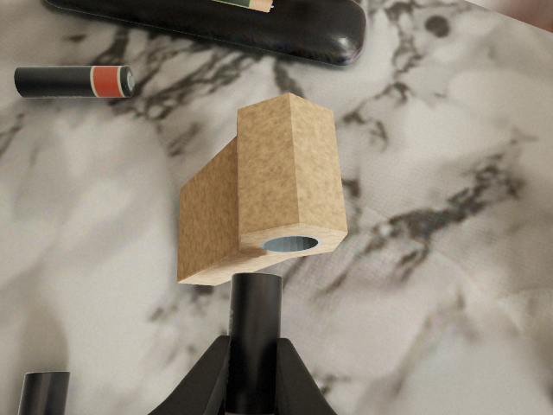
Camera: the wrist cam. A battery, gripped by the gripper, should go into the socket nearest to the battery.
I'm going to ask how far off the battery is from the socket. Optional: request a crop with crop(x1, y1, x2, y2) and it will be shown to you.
crop(100, 145, 370, 415)
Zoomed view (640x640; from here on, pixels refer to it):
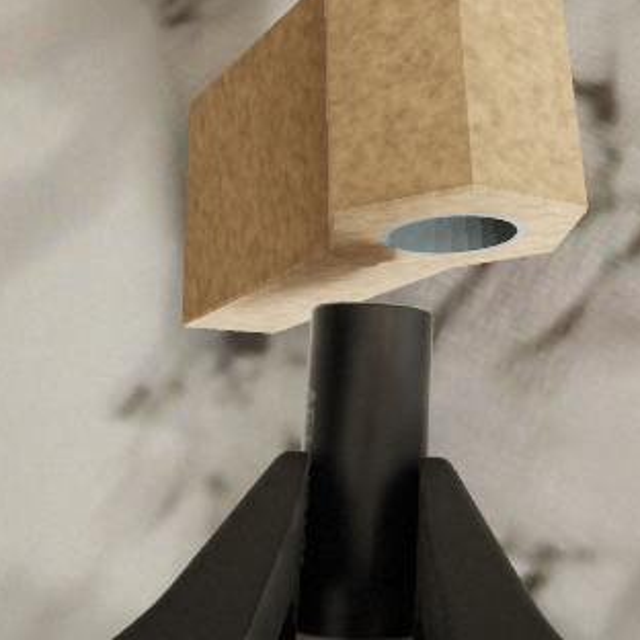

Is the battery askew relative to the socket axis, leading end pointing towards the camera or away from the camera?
Towards

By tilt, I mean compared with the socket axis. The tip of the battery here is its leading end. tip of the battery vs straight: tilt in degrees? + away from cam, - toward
-5.1°

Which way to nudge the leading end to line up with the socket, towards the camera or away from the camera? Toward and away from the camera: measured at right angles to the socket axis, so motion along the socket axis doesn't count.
Towards

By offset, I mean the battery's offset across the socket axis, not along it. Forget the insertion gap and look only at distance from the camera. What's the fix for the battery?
Move it toward the camera.

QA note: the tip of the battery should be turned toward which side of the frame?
Left

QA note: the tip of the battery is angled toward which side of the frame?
Right

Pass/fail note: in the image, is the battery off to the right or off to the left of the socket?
Off to the left

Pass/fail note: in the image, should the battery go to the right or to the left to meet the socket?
To the right
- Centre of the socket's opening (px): [452, 235]
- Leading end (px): [372, 308]
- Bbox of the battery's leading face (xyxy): [312, 300, 433, 316]
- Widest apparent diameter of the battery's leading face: 122 px
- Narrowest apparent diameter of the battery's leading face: 14 px
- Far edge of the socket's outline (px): [450, 253]
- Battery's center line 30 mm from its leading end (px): [357, 591]
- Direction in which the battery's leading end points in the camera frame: [0.04, -0.96, 0.28]
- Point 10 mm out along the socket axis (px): [457, 320]
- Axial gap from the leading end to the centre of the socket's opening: 7.8 mm
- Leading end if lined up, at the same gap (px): [456, 301]
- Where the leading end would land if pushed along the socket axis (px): [370, 243]
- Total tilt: 7.4°
